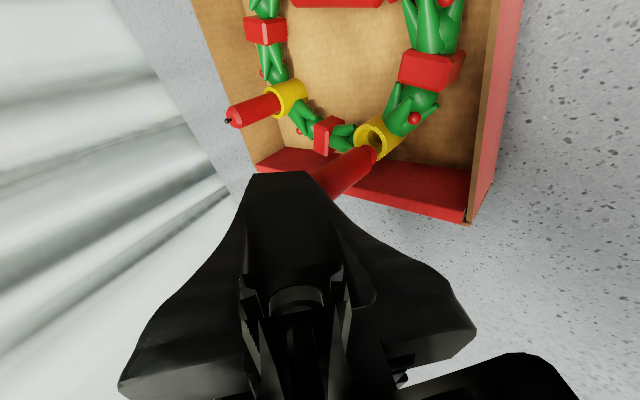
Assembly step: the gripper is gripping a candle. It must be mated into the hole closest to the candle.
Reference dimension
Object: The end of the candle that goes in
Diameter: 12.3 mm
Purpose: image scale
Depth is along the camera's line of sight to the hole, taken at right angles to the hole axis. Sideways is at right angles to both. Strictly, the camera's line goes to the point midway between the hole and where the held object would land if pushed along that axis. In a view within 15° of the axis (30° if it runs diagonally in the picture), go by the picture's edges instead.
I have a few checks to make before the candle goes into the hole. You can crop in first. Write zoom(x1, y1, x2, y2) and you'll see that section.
zoom(310, 80, 470, 240)
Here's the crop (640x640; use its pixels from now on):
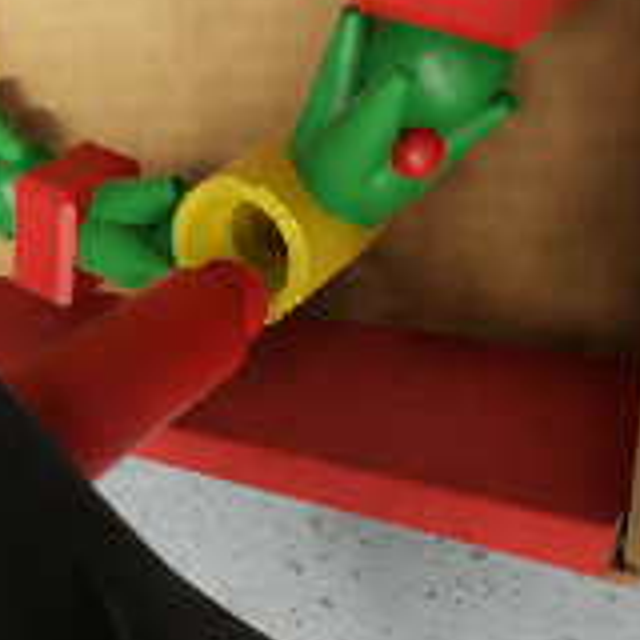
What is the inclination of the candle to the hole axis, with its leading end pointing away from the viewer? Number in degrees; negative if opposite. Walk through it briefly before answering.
Leading end at (234, 296)
30 mm back along its center line: (108, 387)
If it were straight, that would be at (102, 397)
The difference has a component of 9.9 px toward the viewer
At about 5.29 px/mm, that's 9.9 / 5.29 = 1.9 mm
Its back end leans asin(1.9 / 30) = 4° that way, so its leading end points away from the viewer
Answer: 4
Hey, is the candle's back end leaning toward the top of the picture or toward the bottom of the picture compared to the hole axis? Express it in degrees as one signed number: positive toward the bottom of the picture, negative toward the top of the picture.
-1
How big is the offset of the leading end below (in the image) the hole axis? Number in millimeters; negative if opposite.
4.8
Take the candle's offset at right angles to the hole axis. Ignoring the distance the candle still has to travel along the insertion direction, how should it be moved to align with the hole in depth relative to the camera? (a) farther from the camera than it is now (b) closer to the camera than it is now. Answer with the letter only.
a
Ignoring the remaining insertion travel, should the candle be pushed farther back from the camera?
Yes.
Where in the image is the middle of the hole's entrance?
(235, 254)
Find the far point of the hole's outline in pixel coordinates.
(199, 282)
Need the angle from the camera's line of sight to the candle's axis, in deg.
38
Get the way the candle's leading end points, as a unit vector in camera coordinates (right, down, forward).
[0.63, -0.48, 0.61]
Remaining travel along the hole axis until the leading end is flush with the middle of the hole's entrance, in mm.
14.7 mm
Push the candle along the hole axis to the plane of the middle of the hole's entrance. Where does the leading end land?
(288, 255)
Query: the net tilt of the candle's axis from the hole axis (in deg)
4
